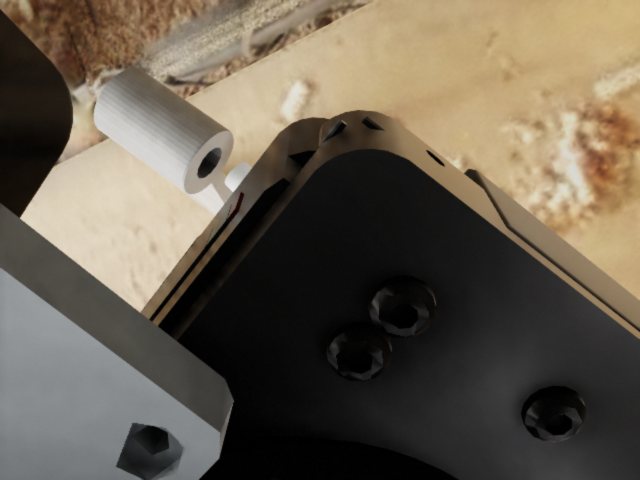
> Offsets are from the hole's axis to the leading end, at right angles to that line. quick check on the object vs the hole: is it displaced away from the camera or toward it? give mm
away from the camera, 4.7 mm
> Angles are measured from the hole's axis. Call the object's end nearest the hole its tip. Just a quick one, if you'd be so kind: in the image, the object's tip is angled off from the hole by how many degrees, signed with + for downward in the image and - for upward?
-10°
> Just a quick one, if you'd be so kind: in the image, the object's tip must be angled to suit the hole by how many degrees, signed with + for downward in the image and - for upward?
+10°
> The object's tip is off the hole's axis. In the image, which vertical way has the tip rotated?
Up
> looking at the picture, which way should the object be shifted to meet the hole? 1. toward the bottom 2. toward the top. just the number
1
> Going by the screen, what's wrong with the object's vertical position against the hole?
It's high
